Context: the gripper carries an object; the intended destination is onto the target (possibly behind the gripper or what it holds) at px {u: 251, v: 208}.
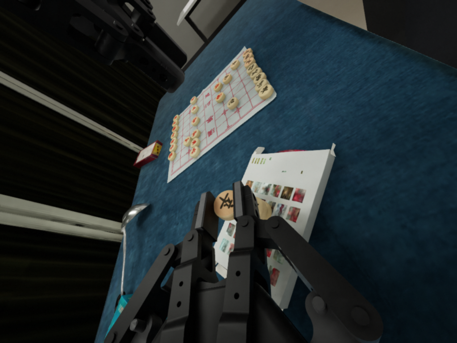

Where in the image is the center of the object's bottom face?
(230, 207)
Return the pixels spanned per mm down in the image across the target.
1.0
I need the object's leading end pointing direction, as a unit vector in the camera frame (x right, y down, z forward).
[0.42, 0.53, 0.74]
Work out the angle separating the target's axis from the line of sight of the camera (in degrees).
38.6°
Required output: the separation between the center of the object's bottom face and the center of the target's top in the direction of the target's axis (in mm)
29.5 mm
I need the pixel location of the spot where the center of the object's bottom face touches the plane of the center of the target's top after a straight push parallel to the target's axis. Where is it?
(249, 216)
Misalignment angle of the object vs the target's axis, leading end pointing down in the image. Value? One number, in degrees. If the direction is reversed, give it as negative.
+10.1
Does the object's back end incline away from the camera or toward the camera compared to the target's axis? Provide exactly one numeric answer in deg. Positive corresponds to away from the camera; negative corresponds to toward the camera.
-12.3
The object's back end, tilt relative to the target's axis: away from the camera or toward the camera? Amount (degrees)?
Toward, 12.3°
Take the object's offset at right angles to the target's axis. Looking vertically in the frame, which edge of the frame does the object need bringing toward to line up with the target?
The top edge
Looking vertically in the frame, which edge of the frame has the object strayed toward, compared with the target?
The bottom edge
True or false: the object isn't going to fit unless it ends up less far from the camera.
False
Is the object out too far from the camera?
No
